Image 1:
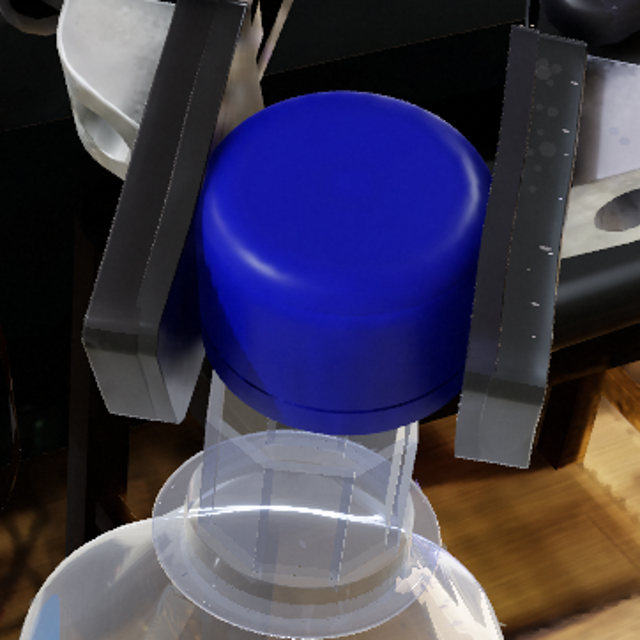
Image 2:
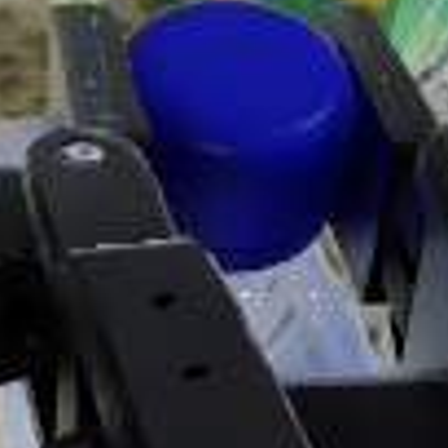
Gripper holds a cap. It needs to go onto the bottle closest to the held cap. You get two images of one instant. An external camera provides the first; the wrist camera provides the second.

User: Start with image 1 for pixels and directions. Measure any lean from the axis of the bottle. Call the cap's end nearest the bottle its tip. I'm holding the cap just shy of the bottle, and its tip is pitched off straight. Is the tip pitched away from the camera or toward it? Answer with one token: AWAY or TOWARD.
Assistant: AWAY
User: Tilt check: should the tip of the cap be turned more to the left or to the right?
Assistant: left
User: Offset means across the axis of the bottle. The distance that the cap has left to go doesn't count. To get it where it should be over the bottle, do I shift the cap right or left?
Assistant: left
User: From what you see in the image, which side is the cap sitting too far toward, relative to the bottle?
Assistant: The right
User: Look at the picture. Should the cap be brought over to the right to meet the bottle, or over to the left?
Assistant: left
